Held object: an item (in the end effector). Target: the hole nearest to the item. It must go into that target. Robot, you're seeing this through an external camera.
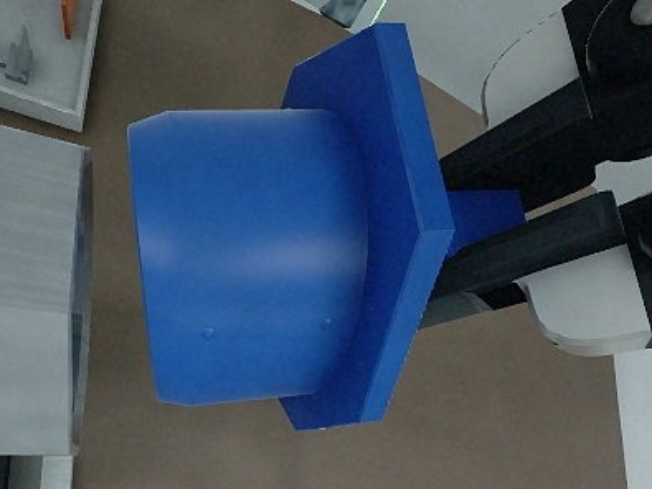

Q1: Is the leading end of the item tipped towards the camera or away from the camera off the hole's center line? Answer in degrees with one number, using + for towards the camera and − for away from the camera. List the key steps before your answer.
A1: If it were straight, the item would be seen about 96° from end-on
It's seen about 89° from end-on
Its back end leans 96 - 89 = 7° towards the camera, so its leading end points away from the camera
Answer: -7
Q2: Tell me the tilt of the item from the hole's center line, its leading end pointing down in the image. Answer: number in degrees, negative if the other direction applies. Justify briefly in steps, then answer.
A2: Leading end at [145, 280]
50 mm back along its center line: [393, 265]
If it were straight, that would be at [364, 314]
The difference has a component of 49.1 px up in the image
At about 4.92 px/mm, that's 49.1 / 4.92 = 10.0 mm
Its back end leans asin(10.0 / 50) = 12° that way, so its leading end points down in the image
Answer: 12
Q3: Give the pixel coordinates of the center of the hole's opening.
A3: [84, 315]
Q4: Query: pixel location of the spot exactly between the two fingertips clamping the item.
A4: [358, 286]
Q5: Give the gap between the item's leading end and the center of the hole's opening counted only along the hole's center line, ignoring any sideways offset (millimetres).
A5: 11.0 mm
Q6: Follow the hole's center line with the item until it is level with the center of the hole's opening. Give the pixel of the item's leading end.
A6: [83, 270]
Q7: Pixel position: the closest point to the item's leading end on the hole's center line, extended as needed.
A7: [137, 321]
